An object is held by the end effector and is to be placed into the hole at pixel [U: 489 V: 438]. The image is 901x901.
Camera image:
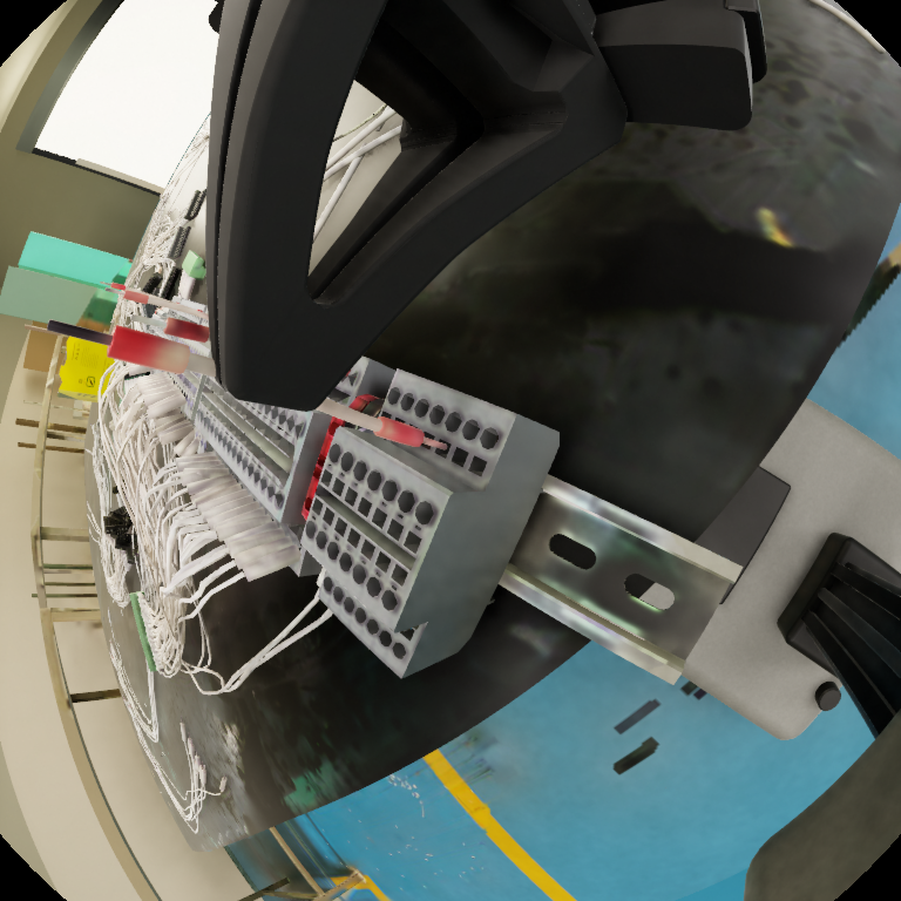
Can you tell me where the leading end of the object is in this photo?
(445, 447)

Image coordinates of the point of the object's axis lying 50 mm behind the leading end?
(237, 383)

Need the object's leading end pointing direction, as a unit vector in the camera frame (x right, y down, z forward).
[0.54, 0.16, 0.83]

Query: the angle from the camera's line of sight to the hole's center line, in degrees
30°

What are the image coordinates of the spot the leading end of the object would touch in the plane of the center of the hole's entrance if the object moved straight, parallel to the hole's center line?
(449, 447)

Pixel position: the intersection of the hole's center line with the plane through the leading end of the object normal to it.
(485, 437)

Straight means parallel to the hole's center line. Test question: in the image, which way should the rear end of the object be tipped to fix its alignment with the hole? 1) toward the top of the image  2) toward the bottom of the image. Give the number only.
2

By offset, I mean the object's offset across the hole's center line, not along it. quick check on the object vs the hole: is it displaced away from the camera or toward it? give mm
away from the camera, 9.6 mm

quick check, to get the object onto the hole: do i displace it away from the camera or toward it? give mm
toward the camera, 9.6 mm

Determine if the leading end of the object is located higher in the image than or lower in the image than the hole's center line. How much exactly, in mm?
lower, 3.8 mm

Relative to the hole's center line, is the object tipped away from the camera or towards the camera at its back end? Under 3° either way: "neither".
neither

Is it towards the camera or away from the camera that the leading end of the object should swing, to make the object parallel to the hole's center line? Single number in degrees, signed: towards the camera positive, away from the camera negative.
0
